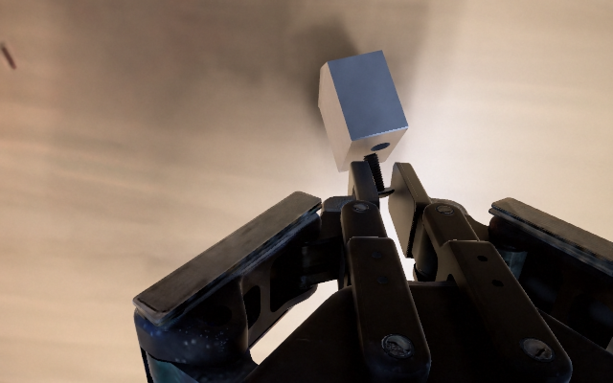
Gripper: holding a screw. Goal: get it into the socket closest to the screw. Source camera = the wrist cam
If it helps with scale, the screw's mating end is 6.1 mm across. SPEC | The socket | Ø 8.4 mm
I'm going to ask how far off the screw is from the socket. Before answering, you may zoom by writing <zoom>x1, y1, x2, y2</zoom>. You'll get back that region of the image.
<zoom>320, 130, 420, 230</zoom>
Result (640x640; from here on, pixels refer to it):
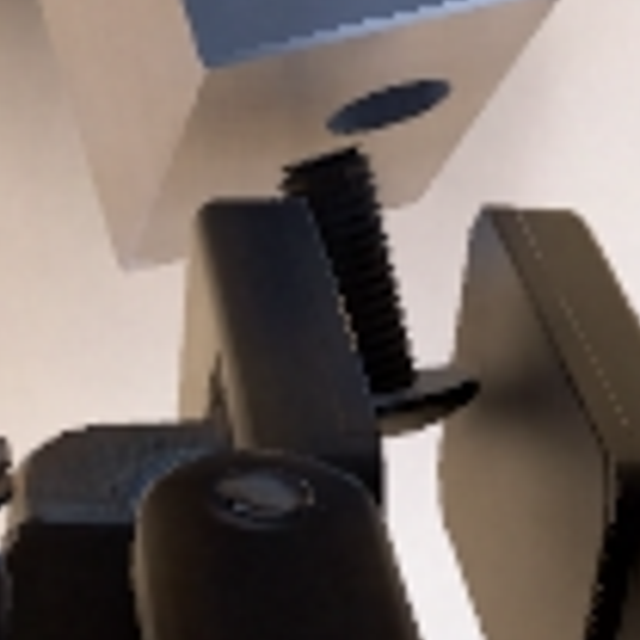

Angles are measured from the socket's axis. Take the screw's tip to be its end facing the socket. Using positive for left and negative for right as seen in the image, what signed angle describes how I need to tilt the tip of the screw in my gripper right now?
5°

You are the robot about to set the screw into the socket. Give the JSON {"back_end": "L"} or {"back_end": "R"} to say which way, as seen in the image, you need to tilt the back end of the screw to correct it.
{"back_end": "R"}

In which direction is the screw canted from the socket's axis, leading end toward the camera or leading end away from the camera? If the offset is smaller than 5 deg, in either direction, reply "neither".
toward

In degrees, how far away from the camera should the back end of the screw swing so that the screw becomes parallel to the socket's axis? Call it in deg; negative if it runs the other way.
-18

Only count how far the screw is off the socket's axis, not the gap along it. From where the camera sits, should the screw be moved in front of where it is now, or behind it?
behind
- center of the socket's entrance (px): x=388, y=107
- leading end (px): x=320, y=153
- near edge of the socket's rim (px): x=383, y=89
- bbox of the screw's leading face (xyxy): [273, 142, 368, 165]
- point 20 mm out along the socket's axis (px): x=482, y=396
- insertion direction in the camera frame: [-0.26, -0.94, 0.23]
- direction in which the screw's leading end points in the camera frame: [-0.23, -0.97, -0.10]
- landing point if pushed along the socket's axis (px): x=306, y=109
